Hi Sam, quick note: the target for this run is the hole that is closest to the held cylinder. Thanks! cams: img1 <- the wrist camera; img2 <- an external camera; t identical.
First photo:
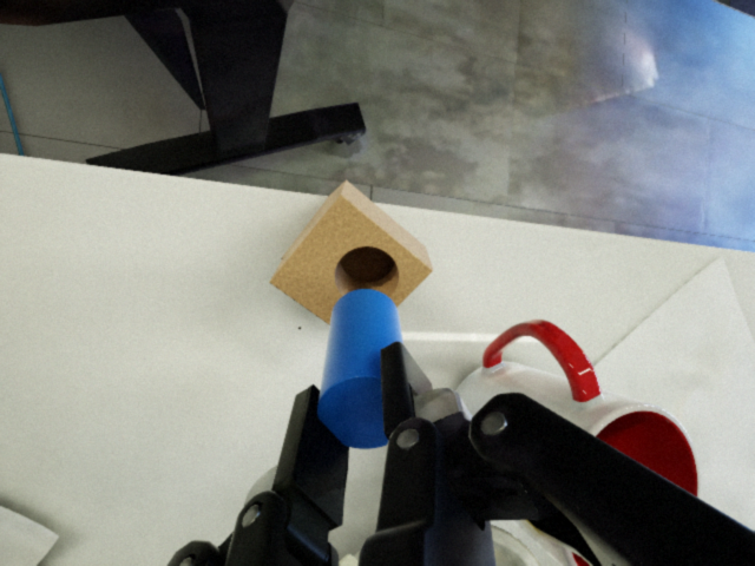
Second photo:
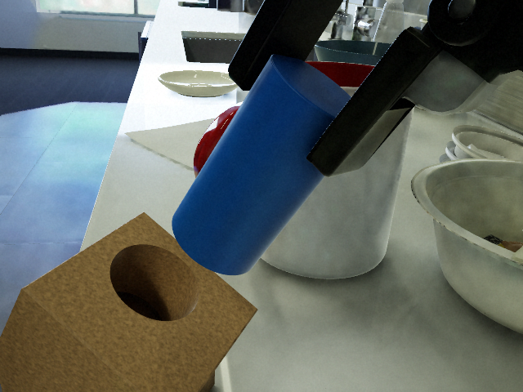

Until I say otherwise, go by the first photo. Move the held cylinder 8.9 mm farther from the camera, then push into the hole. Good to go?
Not yet. That move goes the wrong way. Move the held cylinder 8.9 mm closer to the camera. Then push it straight in.
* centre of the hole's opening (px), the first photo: (366, 277)
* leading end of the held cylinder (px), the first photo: (365, 319)
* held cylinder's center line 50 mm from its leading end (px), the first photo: (364, 397)
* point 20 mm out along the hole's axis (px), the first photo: (365, 295)
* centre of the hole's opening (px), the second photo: (156, 280)
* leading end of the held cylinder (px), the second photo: (215, 238)
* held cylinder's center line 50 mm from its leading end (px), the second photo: (304, 114)
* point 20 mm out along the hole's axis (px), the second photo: (182, 242)
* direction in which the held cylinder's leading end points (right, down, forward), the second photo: [-0.52, 0.70, 0.49]
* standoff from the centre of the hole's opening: 25.1 mm
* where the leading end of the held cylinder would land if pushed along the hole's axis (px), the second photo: (180, 285)
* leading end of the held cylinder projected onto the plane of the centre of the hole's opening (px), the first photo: (366, 293)
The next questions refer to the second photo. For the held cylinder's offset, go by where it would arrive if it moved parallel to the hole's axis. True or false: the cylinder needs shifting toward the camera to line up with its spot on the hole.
True
